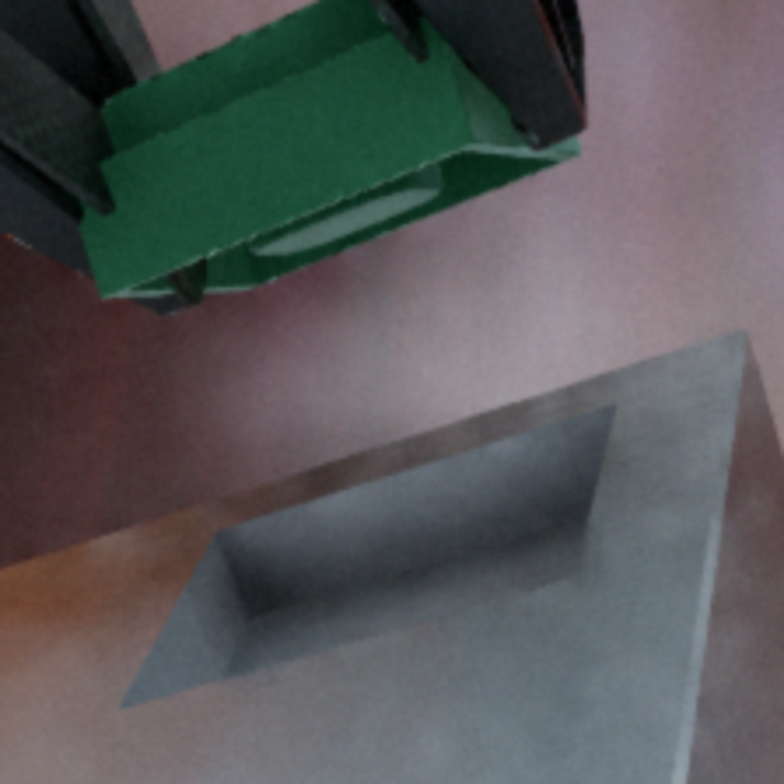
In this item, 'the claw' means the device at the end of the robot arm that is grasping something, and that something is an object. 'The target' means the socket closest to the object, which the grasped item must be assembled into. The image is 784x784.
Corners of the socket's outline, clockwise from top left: (216, 531), (617, 403), (573, 578), (116, 710)
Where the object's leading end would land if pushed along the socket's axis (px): (433, 465)
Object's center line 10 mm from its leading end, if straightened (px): (304, 101)

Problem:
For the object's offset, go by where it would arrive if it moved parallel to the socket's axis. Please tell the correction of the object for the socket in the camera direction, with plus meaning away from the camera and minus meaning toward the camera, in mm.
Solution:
-15.8 mm

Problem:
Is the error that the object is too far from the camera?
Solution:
Yes

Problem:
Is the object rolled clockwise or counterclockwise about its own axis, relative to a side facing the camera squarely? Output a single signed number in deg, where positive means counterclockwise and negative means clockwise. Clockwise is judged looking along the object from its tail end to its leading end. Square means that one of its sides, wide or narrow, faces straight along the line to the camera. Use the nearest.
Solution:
-18.0

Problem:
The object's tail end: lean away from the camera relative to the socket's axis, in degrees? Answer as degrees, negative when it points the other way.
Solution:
17.9

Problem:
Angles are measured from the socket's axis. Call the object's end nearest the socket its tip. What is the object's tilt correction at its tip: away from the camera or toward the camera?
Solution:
The tip needs 17.9° away from the camera.
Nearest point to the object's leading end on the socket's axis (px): (281, 299)

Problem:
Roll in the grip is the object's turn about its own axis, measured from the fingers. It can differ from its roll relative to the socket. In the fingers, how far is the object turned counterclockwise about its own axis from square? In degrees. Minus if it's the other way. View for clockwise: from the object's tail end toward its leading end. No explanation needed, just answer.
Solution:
-0.3
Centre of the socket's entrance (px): (375, 552)
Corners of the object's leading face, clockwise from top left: (99, 299), (474, 142), (583, 154), (246, 290)
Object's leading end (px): (348, 224)

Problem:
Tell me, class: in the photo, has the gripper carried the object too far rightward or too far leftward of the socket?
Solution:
It has carried it too far rightward.

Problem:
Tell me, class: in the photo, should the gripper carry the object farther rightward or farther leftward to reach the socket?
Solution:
It should carry it farther leftward.

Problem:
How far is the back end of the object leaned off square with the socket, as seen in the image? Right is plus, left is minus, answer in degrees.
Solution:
3.2°

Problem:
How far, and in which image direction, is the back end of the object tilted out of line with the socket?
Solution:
3.2° to the right
